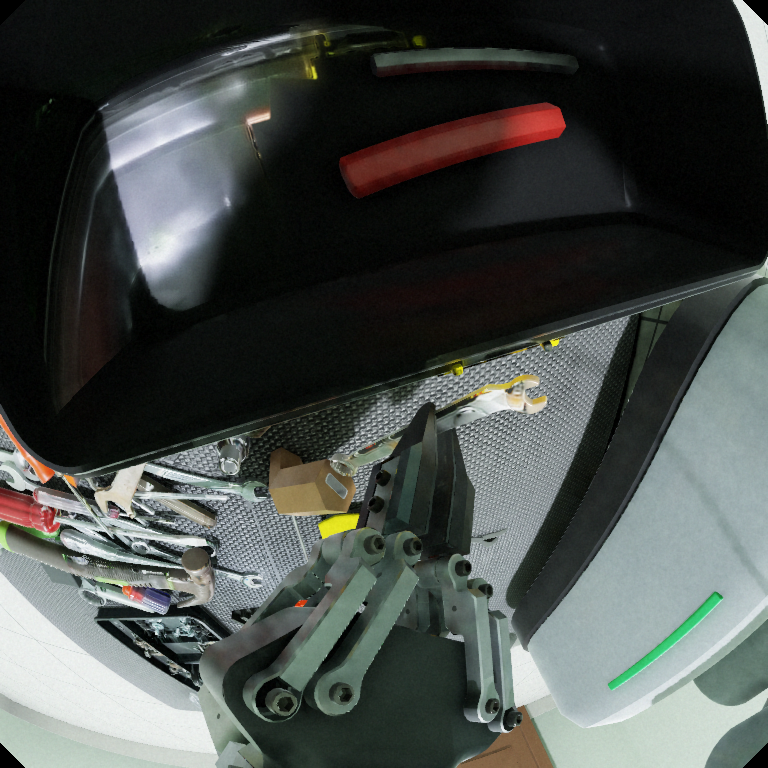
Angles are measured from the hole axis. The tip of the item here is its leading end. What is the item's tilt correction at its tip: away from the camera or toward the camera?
The tip needs 13° toward the camera.
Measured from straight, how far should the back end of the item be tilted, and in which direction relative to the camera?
13°, away from the camera
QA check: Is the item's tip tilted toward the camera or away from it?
The tip is tilted 13° away from the camera.
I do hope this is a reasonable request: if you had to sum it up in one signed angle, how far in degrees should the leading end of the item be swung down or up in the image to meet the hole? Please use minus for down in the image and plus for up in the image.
+5°
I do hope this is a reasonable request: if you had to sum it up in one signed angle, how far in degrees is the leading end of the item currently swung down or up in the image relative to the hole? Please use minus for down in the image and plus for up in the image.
-5°
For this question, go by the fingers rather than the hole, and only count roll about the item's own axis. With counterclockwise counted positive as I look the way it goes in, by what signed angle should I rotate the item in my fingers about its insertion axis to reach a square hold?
5°
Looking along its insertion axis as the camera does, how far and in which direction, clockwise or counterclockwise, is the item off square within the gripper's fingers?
It's 5° clockwise off square in the fingers.
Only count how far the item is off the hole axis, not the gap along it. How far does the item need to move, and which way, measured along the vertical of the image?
10.3 mm toward the bottom
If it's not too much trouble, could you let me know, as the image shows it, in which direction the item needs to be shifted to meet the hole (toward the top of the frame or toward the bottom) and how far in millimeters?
Toward the bottom of the frame, 10.3 mm
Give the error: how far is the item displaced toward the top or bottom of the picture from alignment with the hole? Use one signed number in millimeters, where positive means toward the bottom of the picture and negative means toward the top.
-10.3 mm
